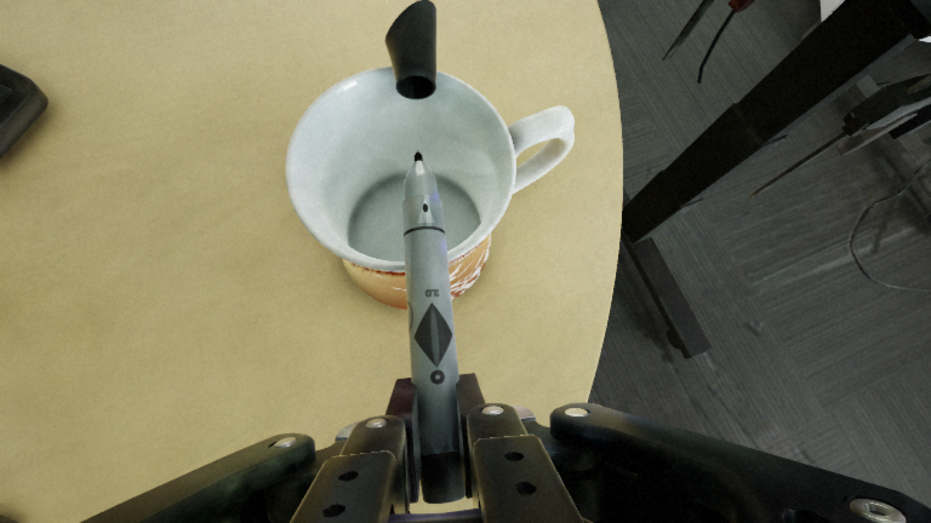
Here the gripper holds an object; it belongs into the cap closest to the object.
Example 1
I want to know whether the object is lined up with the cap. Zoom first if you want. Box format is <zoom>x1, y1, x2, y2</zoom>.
<zoom>310, 40, 520, 250</zoom>
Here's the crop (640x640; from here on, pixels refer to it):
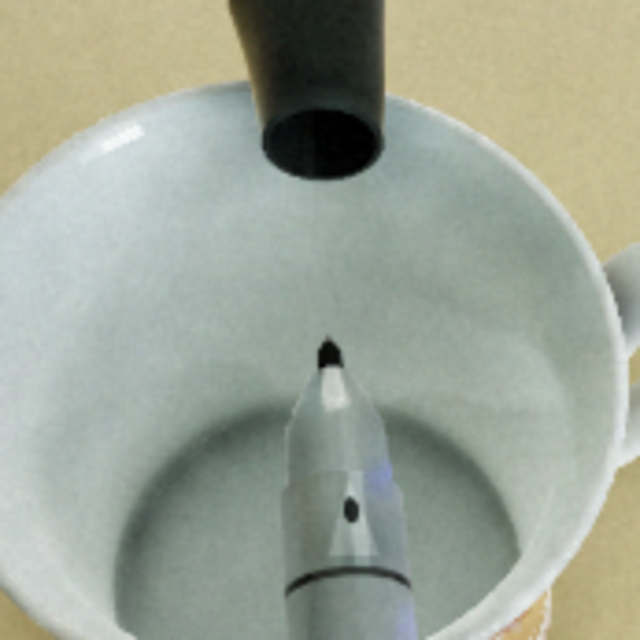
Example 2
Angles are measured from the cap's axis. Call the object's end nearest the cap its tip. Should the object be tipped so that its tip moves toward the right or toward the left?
Its tip should move toward the right.
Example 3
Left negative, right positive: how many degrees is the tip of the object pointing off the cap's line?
-3°
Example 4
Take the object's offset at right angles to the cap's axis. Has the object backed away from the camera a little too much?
Yes
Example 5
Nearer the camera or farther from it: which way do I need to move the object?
Nearer the camera.
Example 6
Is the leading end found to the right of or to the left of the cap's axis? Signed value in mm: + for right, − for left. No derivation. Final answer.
0.2
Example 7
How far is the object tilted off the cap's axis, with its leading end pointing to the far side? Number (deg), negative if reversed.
5
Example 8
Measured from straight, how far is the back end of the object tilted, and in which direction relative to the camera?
5°, toward the camera
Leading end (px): [327, 333]
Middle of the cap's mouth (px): [323, 144]
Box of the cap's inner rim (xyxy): [269, 108, 376, 177]
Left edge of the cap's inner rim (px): [269, 142]
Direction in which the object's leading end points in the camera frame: [-0.10, -0.94, 0.34]
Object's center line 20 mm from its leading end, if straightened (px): [330, 477]
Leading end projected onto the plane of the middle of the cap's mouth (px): [324, 157]
